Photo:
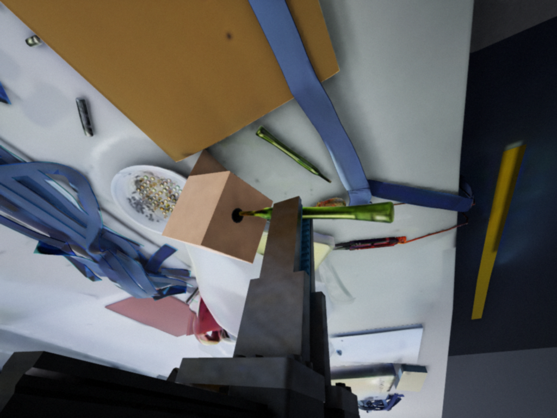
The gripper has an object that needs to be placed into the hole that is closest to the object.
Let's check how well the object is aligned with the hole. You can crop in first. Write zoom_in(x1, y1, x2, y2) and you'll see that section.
zoom_in(180, 170, 280, 270)
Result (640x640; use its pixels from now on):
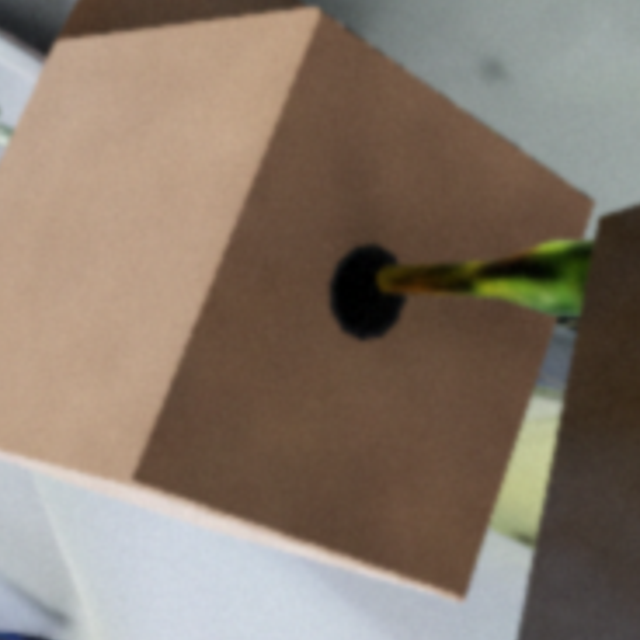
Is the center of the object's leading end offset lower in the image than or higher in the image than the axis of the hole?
Higher
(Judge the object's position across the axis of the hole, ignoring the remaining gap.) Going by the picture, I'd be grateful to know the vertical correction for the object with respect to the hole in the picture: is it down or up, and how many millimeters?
Down, 1.6 mm
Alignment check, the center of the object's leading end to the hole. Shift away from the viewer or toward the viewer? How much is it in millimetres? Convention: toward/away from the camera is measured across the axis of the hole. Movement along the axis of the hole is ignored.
Toward, 0.3 mm
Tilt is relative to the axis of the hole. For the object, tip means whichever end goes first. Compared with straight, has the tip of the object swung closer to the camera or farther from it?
closer
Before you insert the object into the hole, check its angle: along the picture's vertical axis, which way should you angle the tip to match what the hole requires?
Up
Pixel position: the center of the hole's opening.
[368, 292]
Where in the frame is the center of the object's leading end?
[386, 279]
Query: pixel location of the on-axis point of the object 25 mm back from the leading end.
[557, 277]
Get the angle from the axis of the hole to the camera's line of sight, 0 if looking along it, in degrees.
38°
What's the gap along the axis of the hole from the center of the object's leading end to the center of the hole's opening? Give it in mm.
2.7 mm
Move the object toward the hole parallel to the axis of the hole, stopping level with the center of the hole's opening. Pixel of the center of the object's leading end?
[372, 278]
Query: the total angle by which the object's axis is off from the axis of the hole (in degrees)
7°
